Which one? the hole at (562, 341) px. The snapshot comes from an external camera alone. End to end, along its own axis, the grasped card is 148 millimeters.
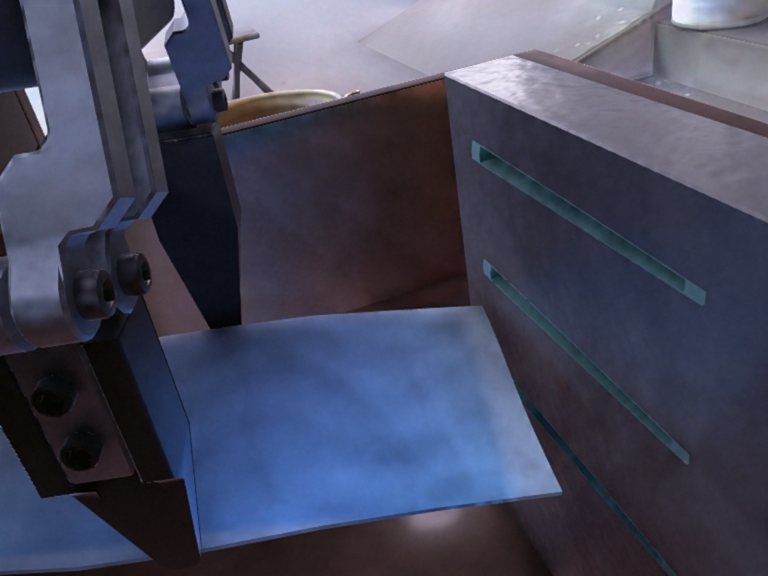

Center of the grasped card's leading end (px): [517, 381]
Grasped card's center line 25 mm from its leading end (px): [414, 393]
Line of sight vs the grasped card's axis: 78 degrees
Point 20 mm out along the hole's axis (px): [483, 369]
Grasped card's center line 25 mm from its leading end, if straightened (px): [421, 416]
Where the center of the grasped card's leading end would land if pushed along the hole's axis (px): [552, 369]
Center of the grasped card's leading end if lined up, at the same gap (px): [525, 354]
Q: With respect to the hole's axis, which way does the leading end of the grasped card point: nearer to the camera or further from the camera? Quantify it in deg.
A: Nearer, 8 degrees
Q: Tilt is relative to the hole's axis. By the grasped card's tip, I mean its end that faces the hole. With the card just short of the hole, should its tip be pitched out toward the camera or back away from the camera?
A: Back away from the camera
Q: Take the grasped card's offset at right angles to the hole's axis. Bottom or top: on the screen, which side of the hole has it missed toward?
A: bottom
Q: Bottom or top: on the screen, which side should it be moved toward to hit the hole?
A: top
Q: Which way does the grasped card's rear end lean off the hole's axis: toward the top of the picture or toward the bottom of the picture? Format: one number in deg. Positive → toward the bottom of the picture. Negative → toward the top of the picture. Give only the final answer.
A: -13
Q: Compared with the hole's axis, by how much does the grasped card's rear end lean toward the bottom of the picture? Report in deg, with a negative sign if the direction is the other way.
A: -13
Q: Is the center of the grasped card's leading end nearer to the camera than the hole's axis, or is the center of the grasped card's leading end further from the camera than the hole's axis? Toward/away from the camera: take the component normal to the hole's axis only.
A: Further
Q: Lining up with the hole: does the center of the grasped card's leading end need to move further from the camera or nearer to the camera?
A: Nearer
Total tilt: 15 degrees
